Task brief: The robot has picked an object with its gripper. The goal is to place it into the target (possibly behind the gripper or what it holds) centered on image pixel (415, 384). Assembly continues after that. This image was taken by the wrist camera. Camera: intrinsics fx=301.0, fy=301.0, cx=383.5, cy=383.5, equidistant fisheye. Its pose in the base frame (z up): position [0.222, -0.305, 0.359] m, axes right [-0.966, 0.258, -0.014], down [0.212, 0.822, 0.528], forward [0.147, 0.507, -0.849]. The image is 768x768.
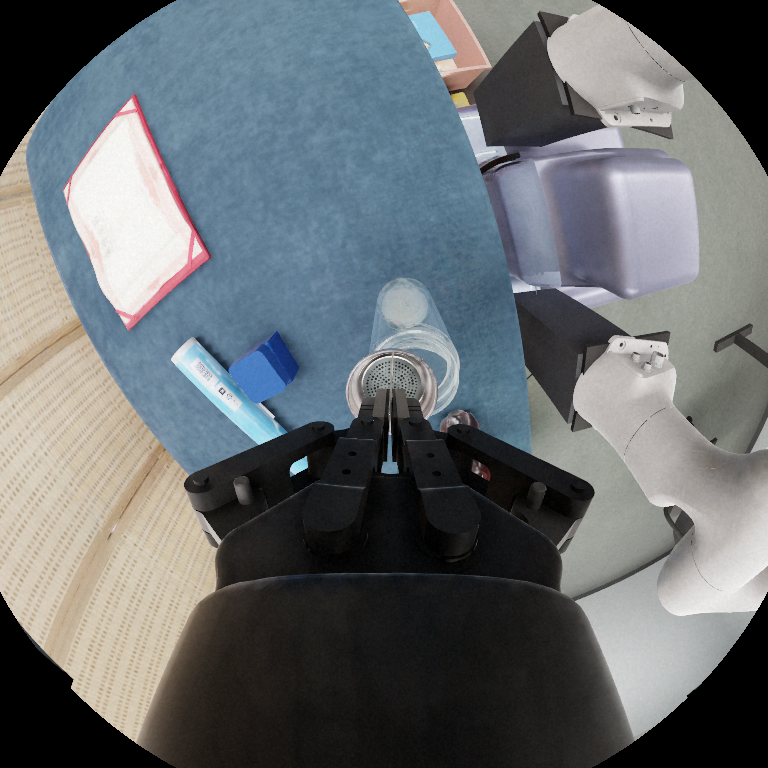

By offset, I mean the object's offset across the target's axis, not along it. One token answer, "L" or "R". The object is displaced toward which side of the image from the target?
L

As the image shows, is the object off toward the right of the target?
No

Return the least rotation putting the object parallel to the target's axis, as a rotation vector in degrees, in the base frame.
[-11, 3, 0]

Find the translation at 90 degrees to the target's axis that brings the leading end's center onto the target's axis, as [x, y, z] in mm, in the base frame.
[-13.1, 13.1, 0.0]

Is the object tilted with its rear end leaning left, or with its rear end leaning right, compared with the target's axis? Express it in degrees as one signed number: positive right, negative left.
1

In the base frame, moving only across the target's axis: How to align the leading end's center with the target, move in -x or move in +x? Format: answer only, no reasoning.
-x

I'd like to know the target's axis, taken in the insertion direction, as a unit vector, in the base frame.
[0.00, 0.00, -1.00]

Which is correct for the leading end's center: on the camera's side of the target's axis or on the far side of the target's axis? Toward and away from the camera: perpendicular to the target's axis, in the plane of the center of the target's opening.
Camera's side

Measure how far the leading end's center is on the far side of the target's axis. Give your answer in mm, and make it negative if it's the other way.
-10.9

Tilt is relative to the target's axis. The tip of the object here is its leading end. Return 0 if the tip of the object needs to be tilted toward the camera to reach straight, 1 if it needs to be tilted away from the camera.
0

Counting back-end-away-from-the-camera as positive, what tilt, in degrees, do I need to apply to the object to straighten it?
12 degrees

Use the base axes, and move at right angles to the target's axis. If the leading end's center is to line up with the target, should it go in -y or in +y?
+y

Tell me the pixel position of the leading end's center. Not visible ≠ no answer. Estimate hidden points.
[391, 385]

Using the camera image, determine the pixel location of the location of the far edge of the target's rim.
[417, 415]

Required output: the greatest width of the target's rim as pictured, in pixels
78 px

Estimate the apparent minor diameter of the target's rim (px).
66 px

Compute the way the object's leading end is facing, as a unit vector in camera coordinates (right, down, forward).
[0.01, -0.34, 0.94]

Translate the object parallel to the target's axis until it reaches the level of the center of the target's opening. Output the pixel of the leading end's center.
[391, 372]

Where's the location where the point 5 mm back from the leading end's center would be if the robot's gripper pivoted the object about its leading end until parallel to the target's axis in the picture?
[391, 390]
